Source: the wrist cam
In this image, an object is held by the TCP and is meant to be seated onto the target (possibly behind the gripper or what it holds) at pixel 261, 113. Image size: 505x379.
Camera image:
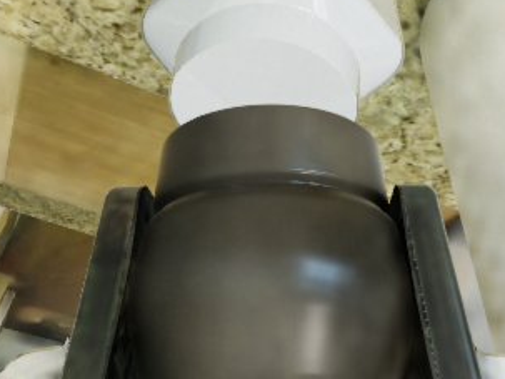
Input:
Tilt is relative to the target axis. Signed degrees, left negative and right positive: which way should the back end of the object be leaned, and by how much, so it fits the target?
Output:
-6°
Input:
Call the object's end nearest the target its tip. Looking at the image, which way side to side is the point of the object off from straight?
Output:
Left
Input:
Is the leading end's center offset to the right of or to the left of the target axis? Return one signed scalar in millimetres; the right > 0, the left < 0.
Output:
2.9
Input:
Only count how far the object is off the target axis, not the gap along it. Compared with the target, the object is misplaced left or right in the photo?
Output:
Right
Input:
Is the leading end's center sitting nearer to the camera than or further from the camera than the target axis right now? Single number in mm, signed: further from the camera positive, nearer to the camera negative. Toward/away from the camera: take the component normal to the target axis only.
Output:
6.7
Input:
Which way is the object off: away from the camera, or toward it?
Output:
away
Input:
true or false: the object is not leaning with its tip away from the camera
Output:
true
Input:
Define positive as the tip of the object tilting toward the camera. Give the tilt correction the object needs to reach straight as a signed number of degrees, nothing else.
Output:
-12
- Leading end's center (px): (270, 157)
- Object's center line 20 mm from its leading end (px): (271, 253)
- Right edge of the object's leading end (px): (377, 159)
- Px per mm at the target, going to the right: 4.5
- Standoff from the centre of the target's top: 6.6 mm
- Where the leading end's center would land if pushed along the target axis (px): (272, 134)
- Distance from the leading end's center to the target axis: 7.3 mm
